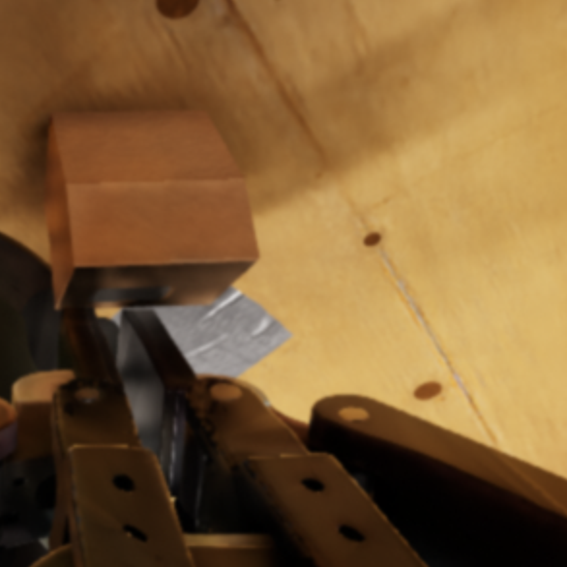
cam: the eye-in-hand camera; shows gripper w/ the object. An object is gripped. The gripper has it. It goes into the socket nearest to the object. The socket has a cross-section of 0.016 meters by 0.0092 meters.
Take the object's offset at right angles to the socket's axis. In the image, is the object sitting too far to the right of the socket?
No
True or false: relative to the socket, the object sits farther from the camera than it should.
True
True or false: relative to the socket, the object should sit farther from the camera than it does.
False
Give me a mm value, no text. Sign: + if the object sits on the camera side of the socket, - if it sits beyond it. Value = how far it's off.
-9.9
